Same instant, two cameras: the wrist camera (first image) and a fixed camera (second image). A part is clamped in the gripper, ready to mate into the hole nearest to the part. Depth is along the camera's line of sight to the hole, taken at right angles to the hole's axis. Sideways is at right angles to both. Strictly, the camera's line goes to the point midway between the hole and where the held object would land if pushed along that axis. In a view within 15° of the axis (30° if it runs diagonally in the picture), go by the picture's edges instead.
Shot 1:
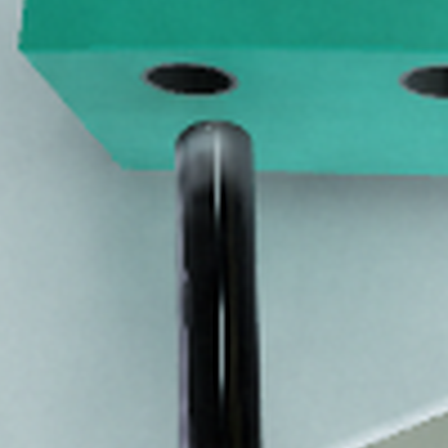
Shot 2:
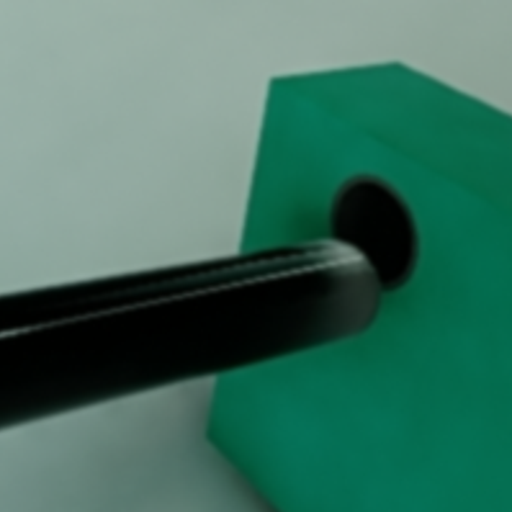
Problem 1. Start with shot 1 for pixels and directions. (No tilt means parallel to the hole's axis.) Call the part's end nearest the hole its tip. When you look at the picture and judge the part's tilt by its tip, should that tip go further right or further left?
The tip should go further right.
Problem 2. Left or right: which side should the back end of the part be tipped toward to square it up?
Left
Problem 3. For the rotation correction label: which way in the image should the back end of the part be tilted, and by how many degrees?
Left, 5°
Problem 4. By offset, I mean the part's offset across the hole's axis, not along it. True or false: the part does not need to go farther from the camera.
True
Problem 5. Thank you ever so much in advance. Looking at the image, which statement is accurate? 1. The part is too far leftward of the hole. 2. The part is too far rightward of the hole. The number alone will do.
2
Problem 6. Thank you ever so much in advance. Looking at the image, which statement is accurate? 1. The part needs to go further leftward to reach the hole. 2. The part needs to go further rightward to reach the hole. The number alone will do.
1
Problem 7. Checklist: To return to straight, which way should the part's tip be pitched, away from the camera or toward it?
The tip should be pitched 9° toward the camera.
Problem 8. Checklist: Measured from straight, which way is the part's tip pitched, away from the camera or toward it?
The tip is pitched 9° away from the camera.
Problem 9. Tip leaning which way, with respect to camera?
Away from the camera.
